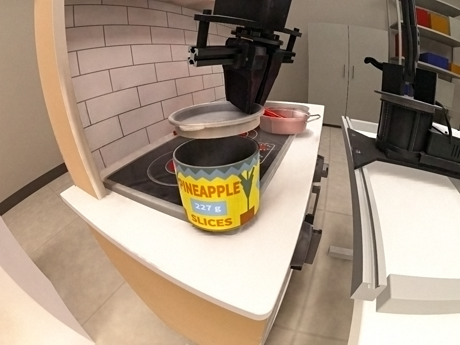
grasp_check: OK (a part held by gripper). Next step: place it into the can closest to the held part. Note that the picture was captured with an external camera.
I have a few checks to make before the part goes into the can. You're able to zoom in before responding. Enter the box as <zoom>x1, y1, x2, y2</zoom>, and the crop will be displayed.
<zoom>140, 50, 310, 220</zoom>
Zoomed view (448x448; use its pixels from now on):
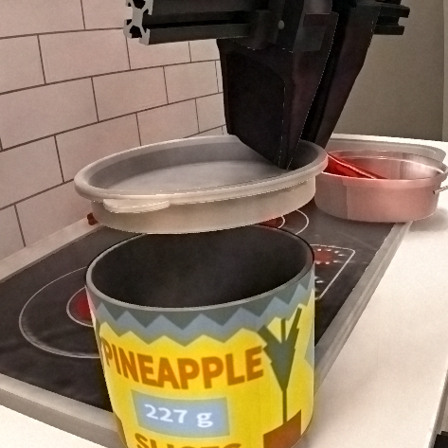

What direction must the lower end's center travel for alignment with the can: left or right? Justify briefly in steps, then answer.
Lower end at (203, 194), can at (198, 257)
Gap along the axis ≈ 17.6 mm
Pushed straight in, it lands at (208, 257)
Its miss has a component of 10.6 px right
Scale that way ≈ 3.67 px/mm
Offset = 10.6 / 3.67 = 2.9 mm
=> left

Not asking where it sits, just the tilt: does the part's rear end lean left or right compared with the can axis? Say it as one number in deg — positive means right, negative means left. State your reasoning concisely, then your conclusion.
Lower end at (203, 194)
10 mm back along its center line: (199, 157)
If it were straight, that would be at (200, 157)
The difference has a component of 0.6 px left
At about 3.94 px/mm, that's 0.6 / 3.94 = 0.2 mm
Its rear end leans asin(0.2 / 10) = 1° that way, so its lower end points right
=> -1

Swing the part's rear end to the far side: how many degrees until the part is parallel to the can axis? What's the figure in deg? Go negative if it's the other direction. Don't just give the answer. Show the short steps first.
Lower end at (203, 194)
10 mm back along its center line: (199, 157)
If it were straight, that would be at (200, 157)
The difference has a component of 0.1 px to the near side
At about 0.72 px/mm, that's 0.1 / 0.72 = 0.1 mm
Its rear end leans asin(0.1 / 10) = 1° that way, so its lower end points to the far side
=> 1

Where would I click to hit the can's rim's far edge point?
(195, 224)

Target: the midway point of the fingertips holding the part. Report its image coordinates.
(270, 149)

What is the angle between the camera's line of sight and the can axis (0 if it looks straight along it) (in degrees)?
69°

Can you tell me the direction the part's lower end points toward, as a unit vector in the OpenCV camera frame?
[0.08, 0.86, 0.50]

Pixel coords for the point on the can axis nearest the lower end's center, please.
(192, 195)
